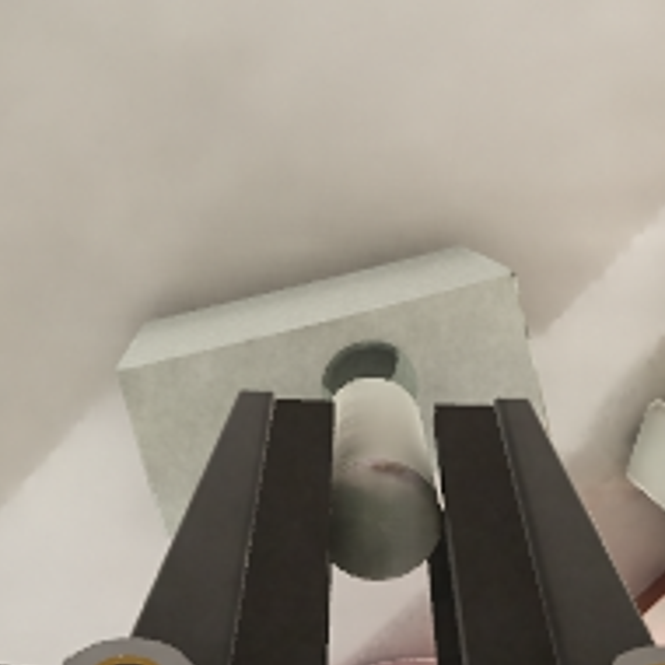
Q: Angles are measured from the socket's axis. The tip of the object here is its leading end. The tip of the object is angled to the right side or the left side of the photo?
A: It is angled to the right side.

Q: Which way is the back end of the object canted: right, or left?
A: It's canted left.

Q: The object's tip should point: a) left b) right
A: a

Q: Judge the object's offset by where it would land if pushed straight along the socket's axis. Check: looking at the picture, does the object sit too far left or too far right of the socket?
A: Too far left
